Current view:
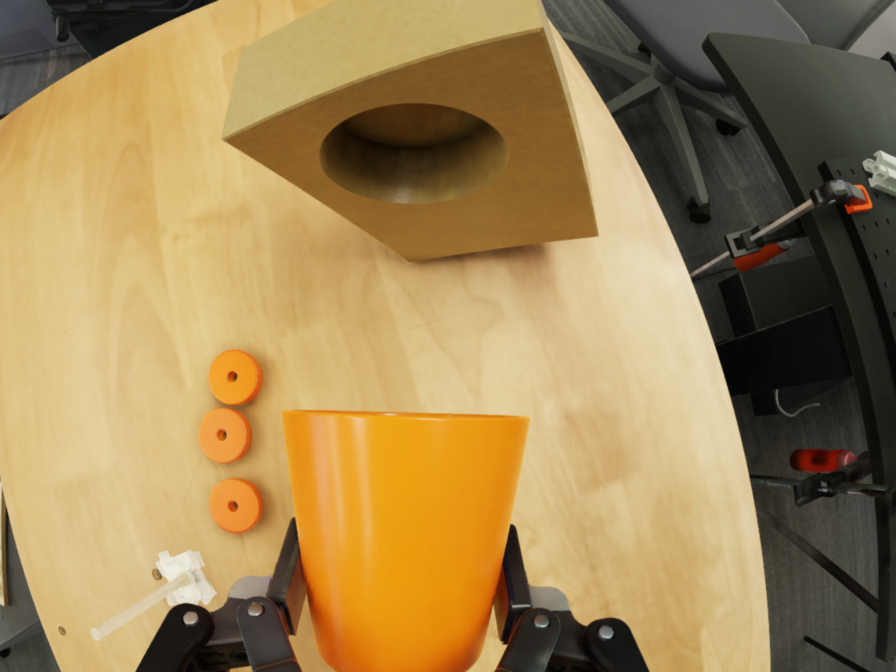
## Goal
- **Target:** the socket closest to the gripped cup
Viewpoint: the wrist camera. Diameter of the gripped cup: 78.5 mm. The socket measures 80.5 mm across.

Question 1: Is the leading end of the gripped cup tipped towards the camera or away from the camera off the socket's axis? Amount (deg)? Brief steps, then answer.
If it were straight, the gripped cup would be seen about 88° from end-on
It's seen about 91° from end-on
Its rear end leans 91 - 88 = 3° away from the camera, so its leading end points towards the camera
So: 3° towards

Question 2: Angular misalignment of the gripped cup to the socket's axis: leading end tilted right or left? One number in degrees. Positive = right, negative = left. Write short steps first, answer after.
Leading end at (405, 413)
50 mm back along its center line: (401, 564)
If it were straight, that would be at (405, 566)
The difference has a component of 3.9 px left
At about 3.07 px/mm, that's 3.9 / 3.07 = 1.3 mm
Its rear end leans asin(1.3 / 50) = 1° that way, so its leading end points right
So: +1

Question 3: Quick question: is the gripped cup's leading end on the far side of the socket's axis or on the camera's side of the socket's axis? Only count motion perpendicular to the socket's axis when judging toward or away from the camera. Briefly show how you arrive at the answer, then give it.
Leading end at (405, 413), socket at (413, 161)
Gap along the axis ≈ 106.8 mm
Pushed straight in, it lands at (405, 128)
Its miss has a component of 33.5 px towards the camera
Scale that way ≈ 1.35 px/mm
Offset = 33.5 / 1.35 = 24.8 mm
So: Camera's side
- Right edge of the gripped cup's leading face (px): (526, 416)
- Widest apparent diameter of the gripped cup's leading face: 249 px
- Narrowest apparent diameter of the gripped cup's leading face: 4 px
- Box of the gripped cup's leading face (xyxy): [281, 409, 530, 417]
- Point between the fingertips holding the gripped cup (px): (403, 529)
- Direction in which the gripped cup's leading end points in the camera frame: [0.03, -1.00, 0.07]
